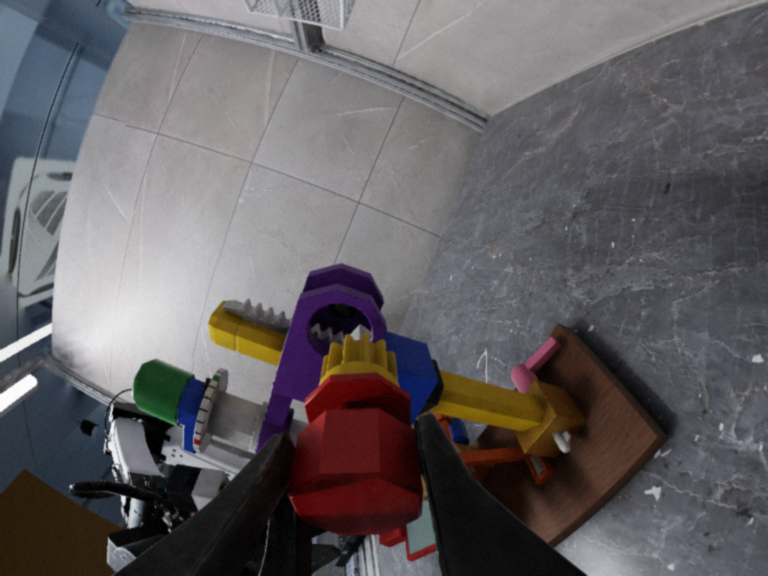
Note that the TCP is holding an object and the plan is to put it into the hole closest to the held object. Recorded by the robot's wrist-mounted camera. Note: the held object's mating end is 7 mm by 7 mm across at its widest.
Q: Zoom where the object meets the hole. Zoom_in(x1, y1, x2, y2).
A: zoom_in(280, 260, 420, 400)
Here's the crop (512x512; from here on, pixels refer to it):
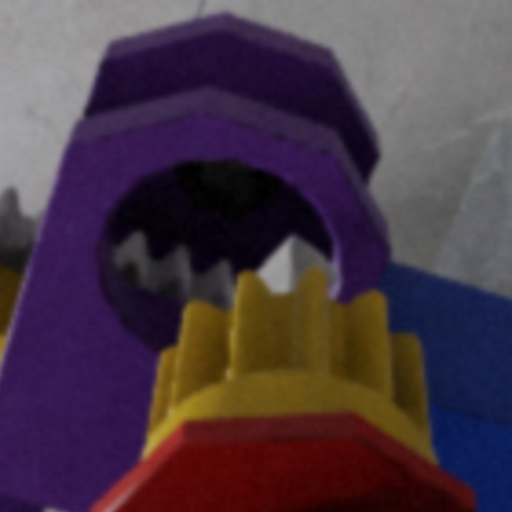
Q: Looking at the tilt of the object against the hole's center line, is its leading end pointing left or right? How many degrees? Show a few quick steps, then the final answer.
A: Leading end at [296, 256]
30 mm back along its center line: [291, 420]
If it were straight, that would be at [296, 409]
The difference has a component of 4.5 px left
At about 10.34 px/mm, that's 4.5 / 10.34 = 0.4 mm
Its back end leans asin(0.4 / 30) = 1° that way, so its leading end points right
So: 1° right
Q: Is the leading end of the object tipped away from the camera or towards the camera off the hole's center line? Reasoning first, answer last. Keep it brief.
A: Leading end at [296, 256]
30 mm back along its center line: [291, 420]
If it were straight, that would be at [296, 409]
The difference has a component of 12.0 px away from the camera
At about 8.22 px/mm, that's 12.0 / 8.22 = 1.5 mm
Its back end leans asin(1.5 / 30) = 3° that way, so its leading end points towards the camera
So: Towards
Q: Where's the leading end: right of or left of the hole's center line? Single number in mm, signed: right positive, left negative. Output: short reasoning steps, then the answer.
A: Leading end at [296, 256], hole at [230, 168]
Gap along the axis ≈ 32.3 mm
Pushed straight in, it lands at [296, 140]
Its miss has a component of 64.7 px right
Scale that way ≈ 7.16 px/mm
Offset = 64.7 / 7.16 = 9.0 mm
So: 9.0
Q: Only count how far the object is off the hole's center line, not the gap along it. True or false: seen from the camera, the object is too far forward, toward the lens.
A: True
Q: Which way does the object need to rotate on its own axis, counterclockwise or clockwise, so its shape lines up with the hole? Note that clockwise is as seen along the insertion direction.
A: Counterclockwise
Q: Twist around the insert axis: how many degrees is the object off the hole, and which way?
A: 19°, clockwise
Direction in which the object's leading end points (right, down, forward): [-0.04, -0.43, 0.90]
